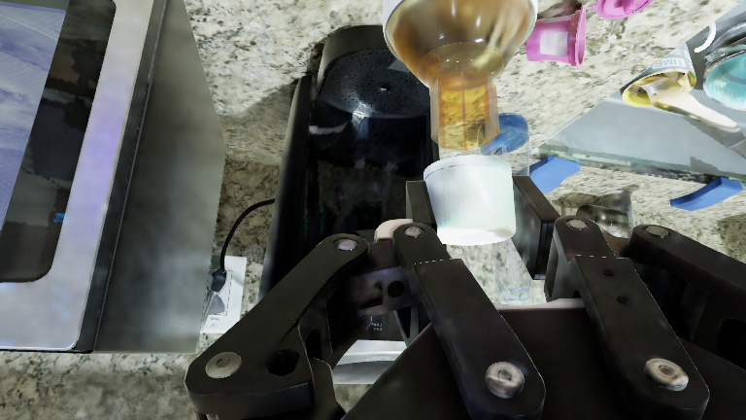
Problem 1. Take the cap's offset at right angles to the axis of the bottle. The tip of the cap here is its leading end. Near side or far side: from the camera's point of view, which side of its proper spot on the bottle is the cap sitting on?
Near side
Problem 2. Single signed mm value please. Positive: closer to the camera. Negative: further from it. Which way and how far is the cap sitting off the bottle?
8.1
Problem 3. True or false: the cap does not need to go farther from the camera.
False
